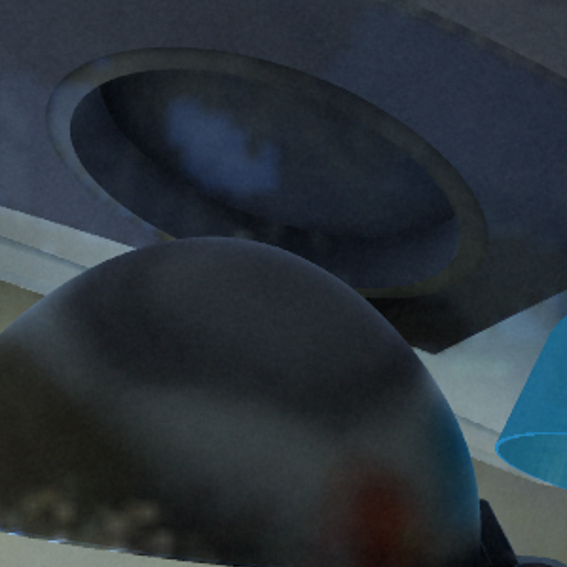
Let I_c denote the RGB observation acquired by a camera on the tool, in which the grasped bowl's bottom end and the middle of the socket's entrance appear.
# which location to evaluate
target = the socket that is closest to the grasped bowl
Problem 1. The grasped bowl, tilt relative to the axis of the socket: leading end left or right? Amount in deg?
left, 9 degrees

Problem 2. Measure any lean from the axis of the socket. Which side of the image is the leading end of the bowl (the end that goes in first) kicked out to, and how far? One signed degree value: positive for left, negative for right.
9°

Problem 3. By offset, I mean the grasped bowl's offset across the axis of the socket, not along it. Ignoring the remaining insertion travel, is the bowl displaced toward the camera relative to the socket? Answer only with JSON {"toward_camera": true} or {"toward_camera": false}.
{"toward_camera": false}

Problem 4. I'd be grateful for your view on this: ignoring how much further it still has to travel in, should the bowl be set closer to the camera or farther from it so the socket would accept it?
closer

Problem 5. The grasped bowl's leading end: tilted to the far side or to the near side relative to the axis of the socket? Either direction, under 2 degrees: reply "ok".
ok
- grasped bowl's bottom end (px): (240, 264)
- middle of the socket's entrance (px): (258, 198)
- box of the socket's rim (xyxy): [70, 69, 459, 287]
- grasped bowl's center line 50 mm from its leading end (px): (205, 481)
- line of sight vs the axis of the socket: 65 degrees
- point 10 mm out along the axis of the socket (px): (241, 242)
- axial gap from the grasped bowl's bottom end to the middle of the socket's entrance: 4.6 mm
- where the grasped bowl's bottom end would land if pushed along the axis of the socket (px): (246, 247)
